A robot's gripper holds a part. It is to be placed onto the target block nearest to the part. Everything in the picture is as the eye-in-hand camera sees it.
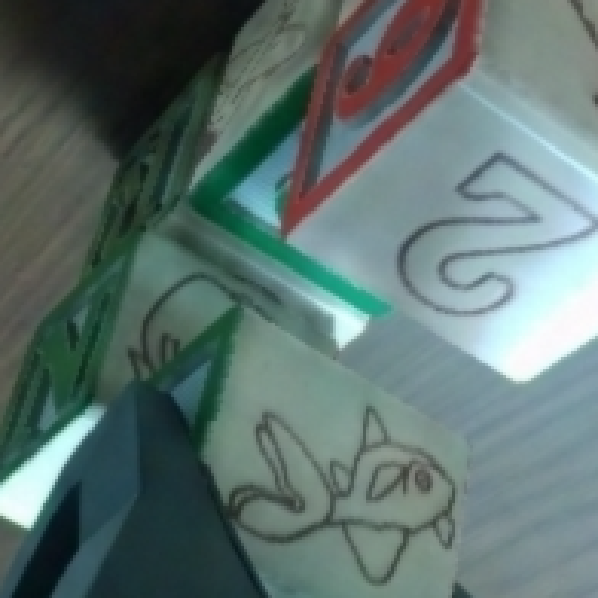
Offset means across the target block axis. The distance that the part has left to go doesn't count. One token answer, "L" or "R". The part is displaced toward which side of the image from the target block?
L
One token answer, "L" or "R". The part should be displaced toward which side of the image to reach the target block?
R
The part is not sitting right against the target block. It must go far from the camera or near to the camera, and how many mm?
Near to the camera, by 4 mm.
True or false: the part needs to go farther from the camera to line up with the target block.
False
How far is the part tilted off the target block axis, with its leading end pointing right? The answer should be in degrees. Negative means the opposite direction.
0
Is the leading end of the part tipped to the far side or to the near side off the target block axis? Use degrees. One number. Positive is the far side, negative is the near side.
0
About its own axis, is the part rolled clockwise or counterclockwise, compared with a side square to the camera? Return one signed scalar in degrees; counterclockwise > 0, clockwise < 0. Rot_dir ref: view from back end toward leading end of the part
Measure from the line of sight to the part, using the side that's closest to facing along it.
-27
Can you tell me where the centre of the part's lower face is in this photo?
x=283, y=426
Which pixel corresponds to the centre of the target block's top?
x=351, y=204
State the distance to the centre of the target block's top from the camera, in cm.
18.6 cm
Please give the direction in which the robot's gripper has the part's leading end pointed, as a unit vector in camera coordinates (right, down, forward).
[0.14, -0.82, 0.56]
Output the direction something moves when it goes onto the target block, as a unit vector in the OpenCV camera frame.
[0.13, -0.82, 0.56]
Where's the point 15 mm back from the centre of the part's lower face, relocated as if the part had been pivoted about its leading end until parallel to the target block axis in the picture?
x=257, y=541
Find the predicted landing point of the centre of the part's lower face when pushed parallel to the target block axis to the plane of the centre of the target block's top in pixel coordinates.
x=328, y=222
